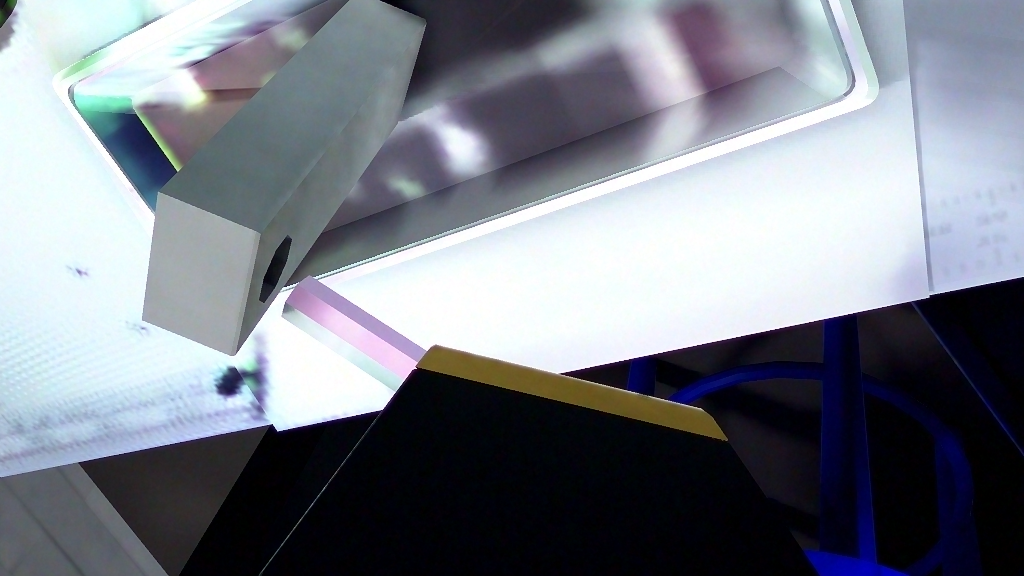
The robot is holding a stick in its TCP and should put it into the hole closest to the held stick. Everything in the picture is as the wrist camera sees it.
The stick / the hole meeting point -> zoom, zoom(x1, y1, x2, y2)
zoom(200, 200, 500, 500)
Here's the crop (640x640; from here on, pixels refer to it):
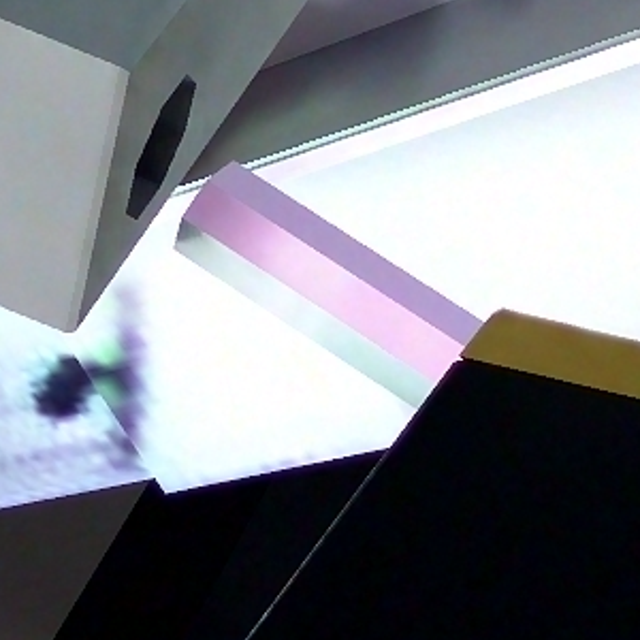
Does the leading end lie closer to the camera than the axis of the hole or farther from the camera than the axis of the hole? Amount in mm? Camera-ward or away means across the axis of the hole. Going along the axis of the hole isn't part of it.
Farther, 4 mm
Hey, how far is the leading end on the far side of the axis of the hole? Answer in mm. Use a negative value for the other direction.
4
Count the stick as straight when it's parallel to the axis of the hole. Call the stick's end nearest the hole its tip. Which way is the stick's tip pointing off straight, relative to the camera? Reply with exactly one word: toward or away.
away
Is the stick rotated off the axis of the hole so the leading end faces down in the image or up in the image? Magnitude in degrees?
Up, 10°
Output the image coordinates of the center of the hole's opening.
(161, 147)
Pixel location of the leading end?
(209, 208)
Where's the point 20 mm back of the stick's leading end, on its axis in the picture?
(444, 361)
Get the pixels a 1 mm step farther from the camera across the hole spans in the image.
3.0
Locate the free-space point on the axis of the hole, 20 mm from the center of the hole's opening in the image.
(434, 257)
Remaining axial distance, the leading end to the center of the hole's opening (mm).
4 mm
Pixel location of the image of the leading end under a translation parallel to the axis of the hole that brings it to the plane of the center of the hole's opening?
(156, 187)
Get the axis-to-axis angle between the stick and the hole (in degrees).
15°
